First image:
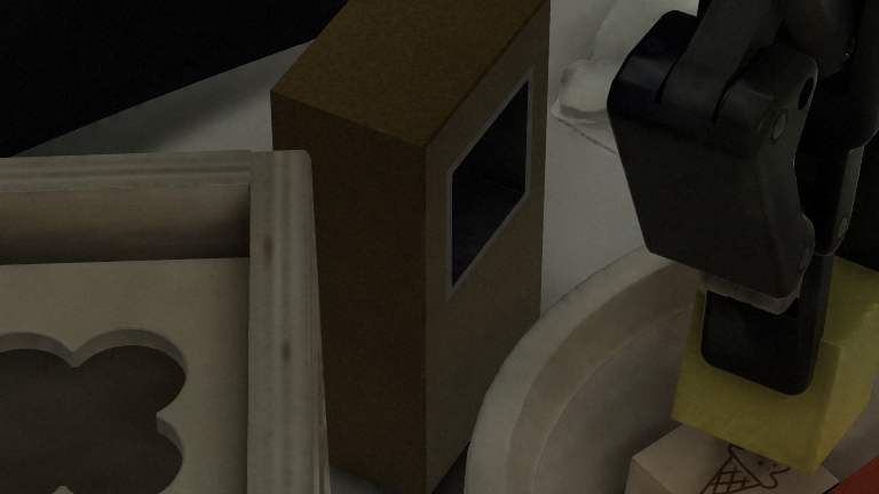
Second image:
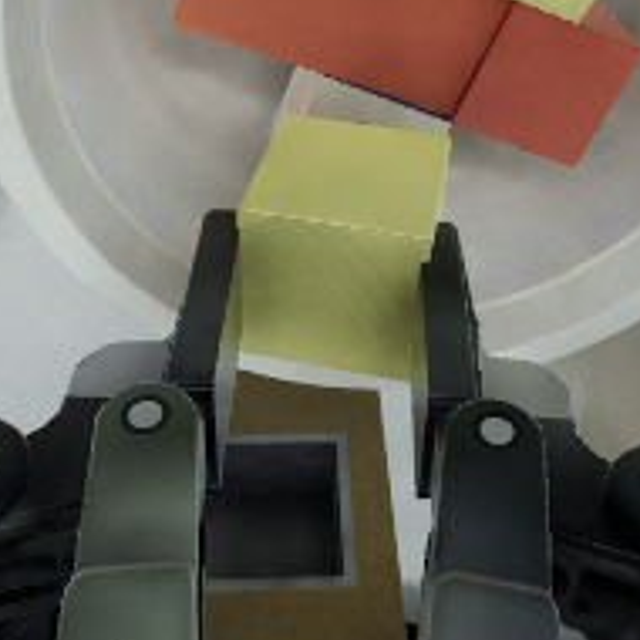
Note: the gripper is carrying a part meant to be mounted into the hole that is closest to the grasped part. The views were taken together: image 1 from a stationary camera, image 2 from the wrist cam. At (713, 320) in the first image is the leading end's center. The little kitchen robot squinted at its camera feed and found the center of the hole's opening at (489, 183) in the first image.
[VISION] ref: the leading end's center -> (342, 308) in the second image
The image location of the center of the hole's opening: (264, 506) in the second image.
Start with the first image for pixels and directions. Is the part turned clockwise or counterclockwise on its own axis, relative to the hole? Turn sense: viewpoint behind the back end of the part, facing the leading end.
clockwise

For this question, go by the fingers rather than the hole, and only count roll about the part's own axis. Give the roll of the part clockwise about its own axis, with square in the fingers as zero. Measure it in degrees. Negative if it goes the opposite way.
10

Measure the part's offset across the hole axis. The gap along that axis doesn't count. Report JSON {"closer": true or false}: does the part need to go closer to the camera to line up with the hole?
{"closer": false}

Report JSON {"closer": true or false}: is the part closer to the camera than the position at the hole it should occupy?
{"closer": true}

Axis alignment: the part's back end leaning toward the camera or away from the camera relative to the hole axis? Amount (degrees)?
0°

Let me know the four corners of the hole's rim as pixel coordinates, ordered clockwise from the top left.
(528, 78), (525, 192), (451, 288), (452, 173)

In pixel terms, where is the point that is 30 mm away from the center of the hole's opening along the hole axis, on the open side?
(622, 233)

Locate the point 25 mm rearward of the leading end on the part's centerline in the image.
(832, 367)

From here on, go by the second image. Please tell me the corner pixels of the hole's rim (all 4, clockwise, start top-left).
(194, 444), (336, 441), (344, 576), (180, 581)

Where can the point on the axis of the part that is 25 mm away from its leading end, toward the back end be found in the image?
(349, 194)

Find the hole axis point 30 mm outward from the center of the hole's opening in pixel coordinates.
(264, 407)

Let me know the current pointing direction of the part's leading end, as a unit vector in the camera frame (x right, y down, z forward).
[-0.05, 0.87, 0.50]

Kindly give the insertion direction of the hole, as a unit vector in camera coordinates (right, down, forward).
[-0.05, 0.86, 0.51]

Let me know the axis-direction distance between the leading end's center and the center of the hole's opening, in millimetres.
56.6 mm

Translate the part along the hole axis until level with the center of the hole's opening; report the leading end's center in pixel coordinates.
(330, 508)

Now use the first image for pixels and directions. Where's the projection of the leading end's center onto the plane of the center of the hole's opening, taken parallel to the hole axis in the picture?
(456, 222)
